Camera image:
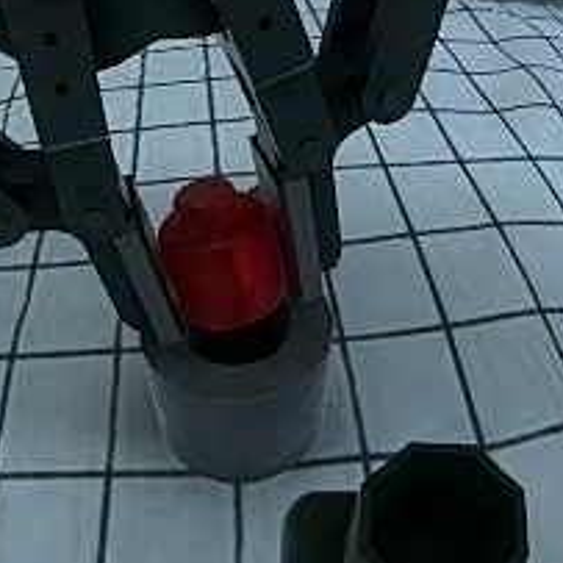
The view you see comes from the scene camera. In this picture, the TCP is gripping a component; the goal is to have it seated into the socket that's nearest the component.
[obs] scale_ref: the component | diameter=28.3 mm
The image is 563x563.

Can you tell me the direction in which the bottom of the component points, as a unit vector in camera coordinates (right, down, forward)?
[0.31, 0.72, 0.62]

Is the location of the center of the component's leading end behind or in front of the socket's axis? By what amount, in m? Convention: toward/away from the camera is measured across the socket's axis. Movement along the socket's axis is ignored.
behind, 0.0027 m

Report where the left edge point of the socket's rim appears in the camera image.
(179, 324)

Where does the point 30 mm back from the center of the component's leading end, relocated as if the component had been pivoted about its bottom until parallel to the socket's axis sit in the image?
(225, 198)

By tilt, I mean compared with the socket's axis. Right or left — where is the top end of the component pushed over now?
It is pushed over to the left.

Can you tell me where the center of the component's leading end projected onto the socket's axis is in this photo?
(234, 300)

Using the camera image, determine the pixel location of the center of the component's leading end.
(233, 292)

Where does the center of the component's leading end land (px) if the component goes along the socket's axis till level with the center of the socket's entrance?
(234, 312)

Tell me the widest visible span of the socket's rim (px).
112 px

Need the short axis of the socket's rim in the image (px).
84 px

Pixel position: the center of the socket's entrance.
(235, 320)

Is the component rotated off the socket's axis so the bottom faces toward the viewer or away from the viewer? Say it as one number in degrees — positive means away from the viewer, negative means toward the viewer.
-8

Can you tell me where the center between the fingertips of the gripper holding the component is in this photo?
(228, 277)
